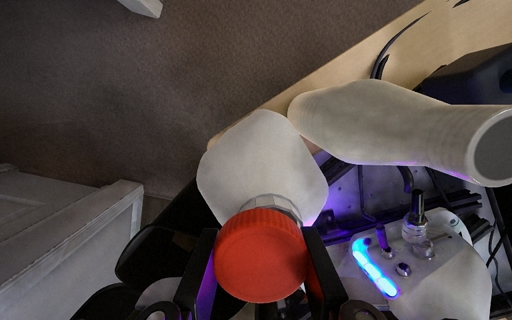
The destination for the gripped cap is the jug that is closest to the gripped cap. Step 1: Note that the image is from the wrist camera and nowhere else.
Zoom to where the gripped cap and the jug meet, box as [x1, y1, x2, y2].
[160, 140, 340, 320]
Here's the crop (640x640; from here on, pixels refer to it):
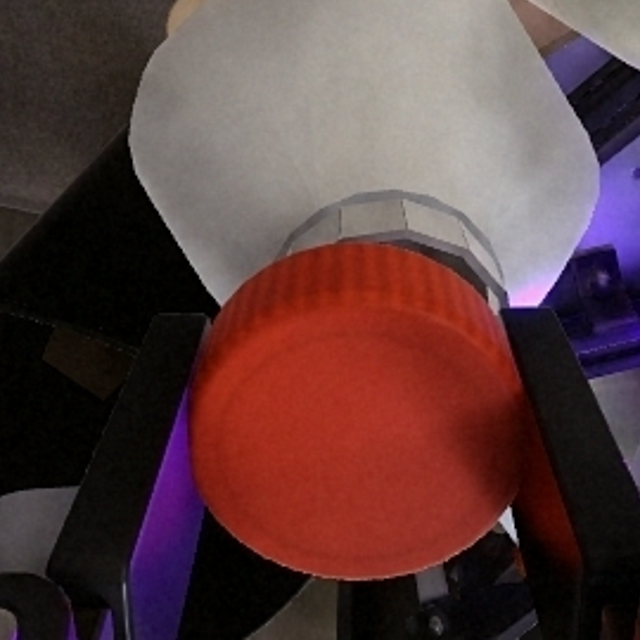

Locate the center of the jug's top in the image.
x=392, y=341

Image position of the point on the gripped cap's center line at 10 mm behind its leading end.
x=356, y=432

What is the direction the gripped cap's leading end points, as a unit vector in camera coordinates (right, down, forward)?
[0.01, -0.27, 0.96]

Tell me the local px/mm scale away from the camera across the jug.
6.2

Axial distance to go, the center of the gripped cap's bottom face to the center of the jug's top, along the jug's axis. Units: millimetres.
5.8 mm

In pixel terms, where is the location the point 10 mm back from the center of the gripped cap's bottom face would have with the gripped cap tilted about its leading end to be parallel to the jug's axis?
x=358, y=432

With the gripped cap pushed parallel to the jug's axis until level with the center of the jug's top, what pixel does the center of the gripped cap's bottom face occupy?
x=354, y=345

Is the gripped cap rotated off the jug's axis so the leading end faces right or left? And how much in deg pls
right, 1°

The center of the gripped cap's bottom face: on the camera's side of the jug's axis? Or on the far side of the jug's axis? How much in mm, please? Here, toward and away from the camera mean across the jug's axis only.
far side, 0.1 mm

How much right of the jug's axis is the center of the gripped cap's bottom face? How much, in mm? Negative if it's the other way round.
-5.2
